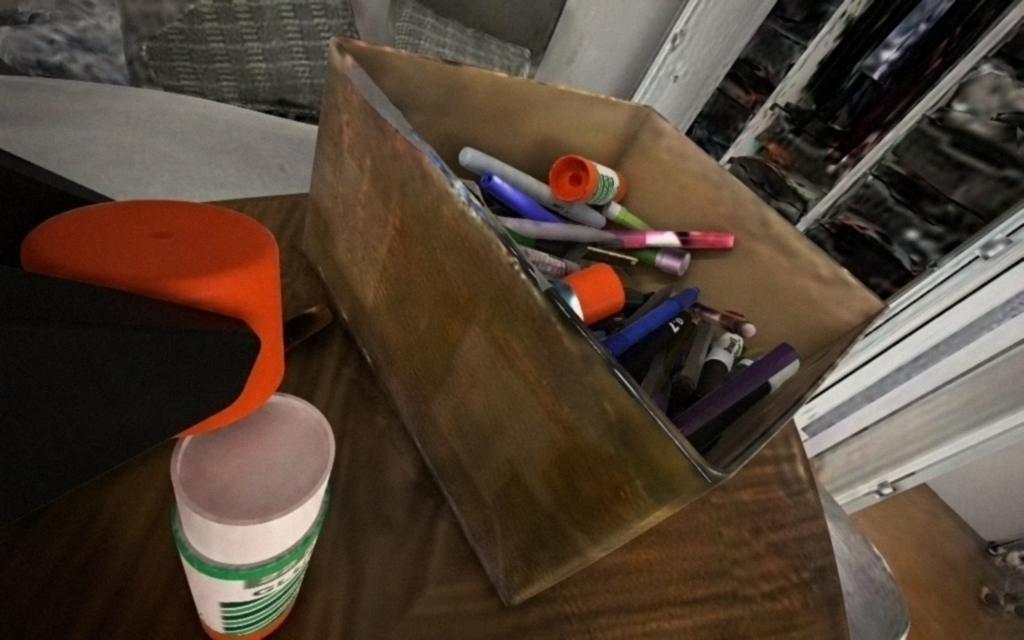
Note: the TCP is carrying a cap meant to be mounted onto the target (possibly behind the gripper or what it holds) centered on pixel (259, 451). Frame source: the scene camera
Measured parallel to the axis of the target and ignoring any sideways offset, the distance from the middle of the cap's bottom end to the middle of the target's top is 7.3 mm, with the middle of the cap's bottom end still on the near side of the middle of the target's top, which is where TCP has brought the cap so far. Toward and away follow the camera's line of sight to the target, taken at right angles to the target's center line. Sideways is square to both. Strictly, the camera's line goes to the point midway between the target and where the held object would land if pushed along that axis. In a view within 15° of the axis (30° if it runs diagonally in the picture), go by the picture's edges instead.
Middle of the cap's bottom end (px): (189, 374)
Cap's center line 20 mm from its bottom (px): (168, 258)
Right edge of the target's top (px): (335, 438)
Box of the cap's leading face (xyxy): [72, 325, 284, 440]
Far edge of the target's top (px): (254, 391)
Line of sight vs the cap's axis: 50°
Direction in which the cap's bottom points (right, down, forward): [-0.24, 0.82, 0.52]
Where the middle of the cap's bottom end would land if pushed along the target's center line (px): (193, 399)
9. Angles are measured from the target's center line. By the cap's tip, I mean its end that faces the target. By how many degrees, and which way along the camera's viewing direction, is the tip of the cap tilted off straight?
15° toward the camera
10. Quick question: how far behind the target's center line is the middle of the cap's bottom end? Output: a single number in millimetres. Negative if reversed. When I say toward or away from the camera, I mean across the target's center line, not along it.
11.2
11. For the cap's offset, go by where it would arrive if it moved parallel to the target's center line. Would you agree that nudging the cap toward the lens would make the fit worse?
No
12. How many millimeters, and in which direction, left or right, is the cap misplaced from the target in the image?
8.7 mm, left
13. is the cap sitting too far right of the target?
no
